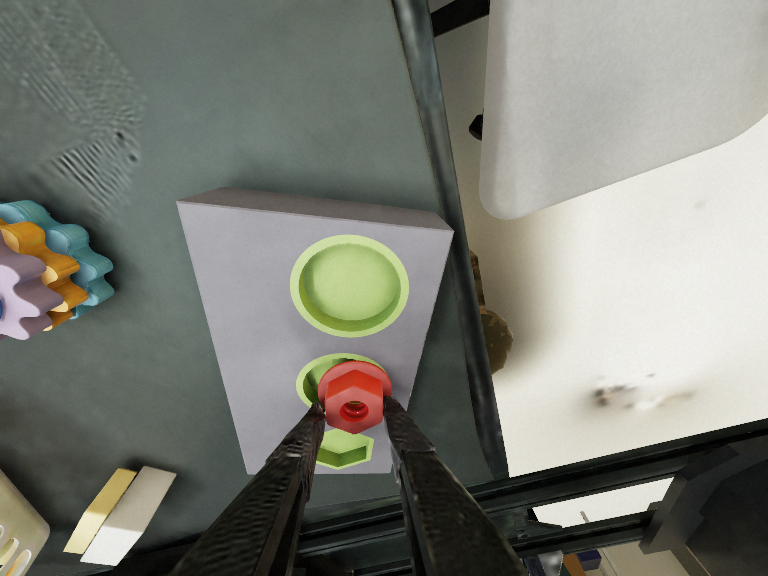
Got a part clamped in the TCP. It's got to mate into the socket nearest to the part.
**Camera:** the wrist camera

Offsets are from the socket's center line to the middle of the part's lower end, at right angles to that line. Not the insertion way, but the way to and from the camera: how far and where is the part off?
1.7 mm too close to the camera

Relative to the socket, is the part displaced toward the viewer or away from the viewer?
Toward the viewer

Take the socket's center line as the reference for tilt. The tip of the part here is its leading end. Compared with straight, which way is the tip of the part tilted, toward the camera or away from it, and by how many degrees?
Away from the camera, 7.6°

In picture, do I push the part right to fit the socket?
No

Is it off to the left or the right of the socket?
right

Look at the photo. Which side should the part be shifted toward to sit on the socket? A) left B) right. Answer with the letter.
A
